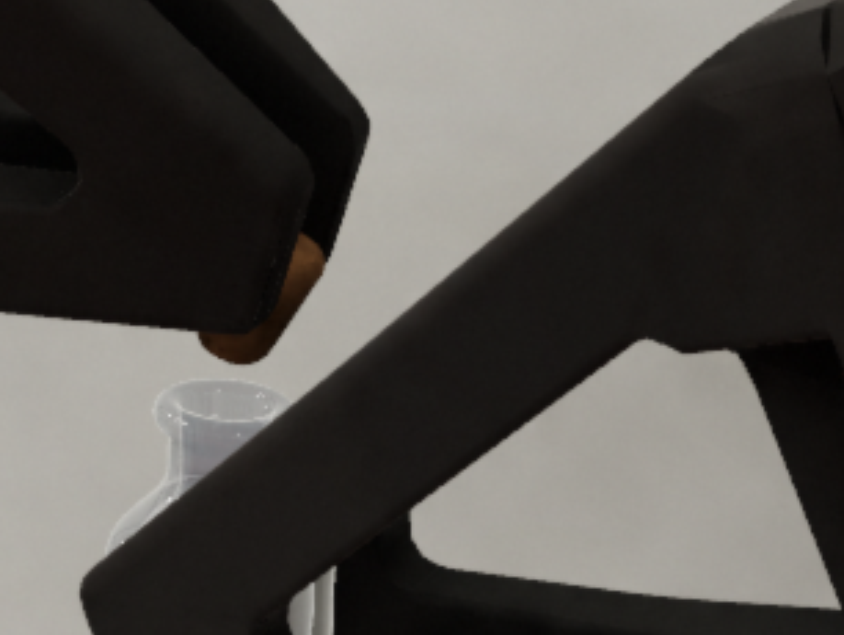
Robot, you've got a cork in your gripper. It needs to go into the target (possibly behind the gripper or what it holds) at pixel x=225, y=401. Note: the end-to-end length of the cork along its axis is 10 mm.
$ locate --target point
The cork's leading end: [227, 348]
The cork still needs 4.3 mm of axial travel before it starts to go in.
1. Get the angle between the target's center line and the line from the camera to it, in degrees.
69
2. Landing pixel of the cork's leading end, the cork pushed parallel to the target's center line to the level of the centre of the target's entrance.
[224, 404]
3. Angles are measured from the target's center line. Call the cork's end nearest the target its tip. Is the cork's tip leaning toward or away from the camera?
It's leaning away from the camera.
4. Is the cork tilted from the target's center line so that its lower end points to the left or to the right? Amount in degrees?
17 degrees left
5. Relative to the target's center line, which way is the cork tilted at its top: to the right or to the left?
Right
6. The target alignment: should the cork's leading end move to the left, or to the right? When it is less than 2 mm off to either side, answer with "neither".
neither
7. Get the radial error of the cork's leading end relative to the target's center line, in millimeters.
0.6
